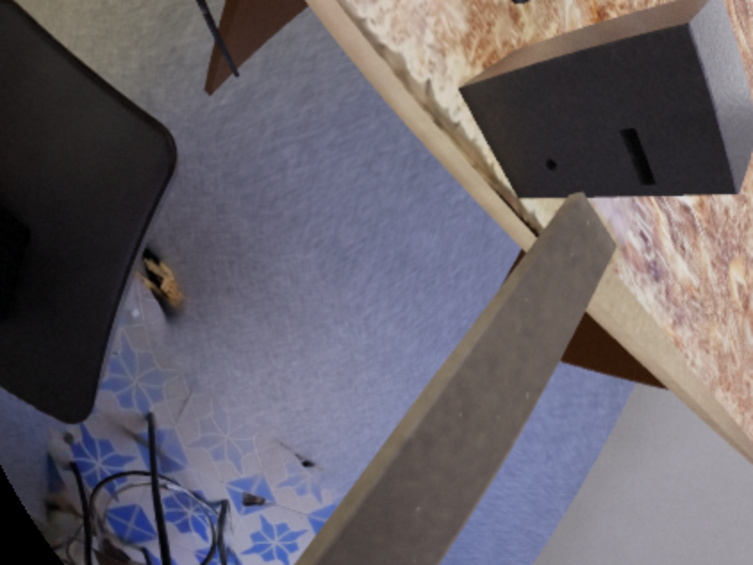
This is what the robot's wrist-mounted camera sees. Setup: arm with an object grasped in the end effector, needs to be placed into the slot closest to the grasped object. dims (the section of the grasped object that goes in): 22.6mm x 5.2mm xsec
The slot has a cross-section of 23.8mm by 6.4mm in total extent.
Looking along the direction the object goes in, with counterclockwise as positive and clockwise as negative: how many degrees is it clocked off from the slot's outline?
8°

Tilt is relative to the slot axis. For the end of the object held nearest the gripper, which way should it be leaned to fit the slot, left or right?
left

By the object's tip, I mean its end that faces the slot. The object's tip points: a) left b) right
a

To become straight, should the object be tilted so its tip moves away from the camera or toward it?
It should be tilted so its tip moves toward the camera.
